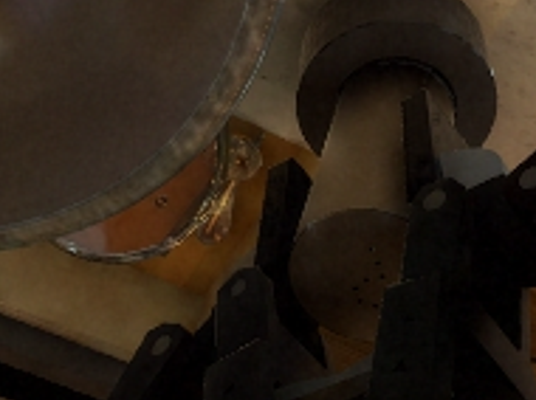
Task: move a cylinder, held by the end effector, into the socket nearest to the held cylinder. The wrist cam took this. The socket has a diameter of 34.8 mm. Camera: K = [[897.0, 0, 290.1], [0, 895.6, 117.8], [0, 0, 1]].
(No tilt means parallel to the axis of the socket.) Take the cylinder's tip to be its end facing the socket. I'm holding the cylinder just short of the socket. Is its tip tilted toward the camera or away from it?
Away from the camera.
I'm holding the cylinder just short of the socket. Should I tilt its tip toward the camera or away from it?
Toward the camera.
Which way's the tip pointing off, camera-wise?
Away from the camera.
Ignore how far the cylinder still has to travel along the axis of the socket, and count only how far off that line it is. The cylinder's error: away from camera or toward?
Toward the camera.
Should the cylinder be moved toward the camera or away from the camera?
away from the camera
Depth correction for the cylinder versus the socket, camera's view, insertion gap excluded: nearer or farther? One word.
farther
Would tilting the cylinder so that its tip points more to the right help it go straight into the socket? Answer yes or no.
no
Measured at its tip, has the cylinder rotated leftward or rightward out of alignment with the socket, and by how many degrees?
Rightward, 5°
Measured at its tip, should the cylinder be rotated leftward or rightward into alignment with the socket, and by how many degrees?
Leftward, 5°
